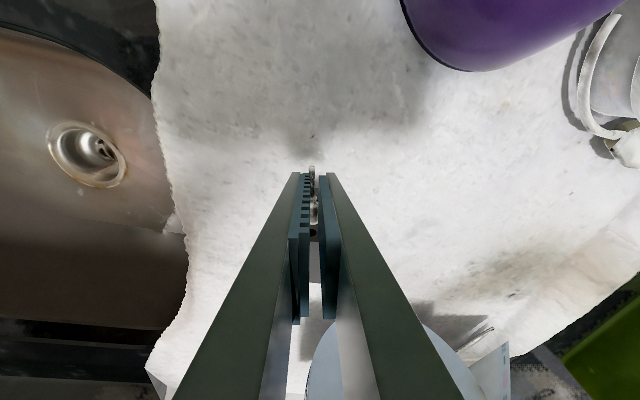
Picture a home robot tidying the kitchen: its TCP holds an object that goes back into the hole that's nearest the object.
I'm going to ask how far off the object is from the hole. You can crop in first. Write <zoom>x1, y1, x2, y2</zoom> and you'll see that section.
<zoom>240, 140, 380, 280</zoom>
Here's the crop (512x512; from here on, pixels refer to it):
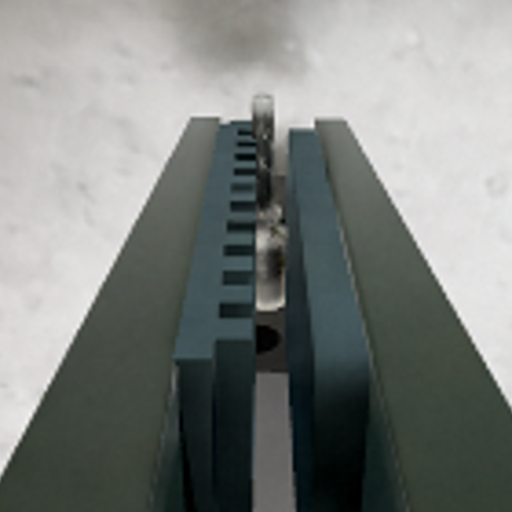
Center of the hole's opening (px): [256, 338]
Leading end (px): [266, 298]
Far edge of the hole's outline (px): [256, 324]
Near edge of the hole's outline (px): [257, 353]
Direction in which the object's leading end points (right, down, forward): [0.00, 0.79, 0.61]
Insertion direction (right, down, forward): [0.03, 0.89, 0.46]
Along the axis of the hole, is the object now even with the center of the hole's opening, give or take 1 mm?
No
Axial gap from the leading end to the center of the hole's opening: 10.9 mm
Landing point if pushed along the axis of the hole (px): [271, 371]
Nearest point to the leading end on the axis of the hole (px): [252, 269]
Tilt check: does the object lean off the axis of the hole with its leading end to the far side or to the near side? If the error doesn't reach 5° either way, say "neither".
Far side
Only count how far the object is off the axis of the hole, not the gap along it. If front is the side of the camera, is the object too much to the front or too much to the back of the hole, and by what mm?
Too much to the front, 7.0 mm.
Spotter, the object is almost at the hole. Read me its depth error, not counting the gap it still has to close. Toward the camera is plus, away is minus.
+7.0 mm
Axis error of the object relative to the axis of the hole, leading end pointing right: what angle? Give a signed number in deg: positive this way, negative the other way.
-1.1
